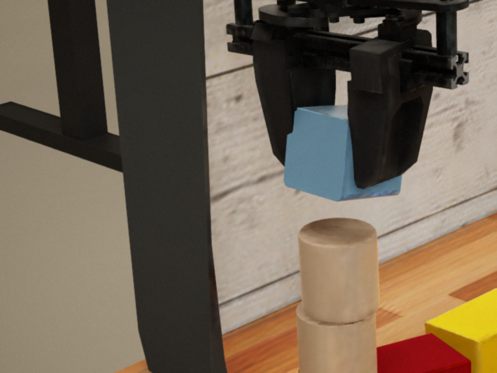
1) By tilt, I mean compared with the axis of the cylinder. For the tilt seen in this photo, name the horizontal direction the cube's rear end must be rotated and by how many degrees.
Left, 7°
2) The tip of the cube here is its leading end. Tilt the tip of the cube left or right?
Right
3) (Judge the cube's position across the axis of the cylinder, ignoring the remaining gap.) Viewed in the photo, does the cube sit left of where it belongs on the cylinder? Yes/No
No
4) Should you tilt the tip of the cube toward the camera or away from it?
away
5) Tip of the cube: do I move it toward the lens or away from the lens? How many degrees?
Away from the lens, 9°
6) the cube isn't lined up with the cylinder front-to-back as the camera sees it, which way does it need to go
back, away from the camera
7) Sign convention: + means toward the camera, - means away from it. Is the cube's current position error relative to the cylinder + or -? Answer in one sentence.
The error is +.
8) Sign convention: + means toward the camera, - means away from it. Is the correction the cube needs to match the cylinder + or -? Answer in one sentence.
The correction is -.
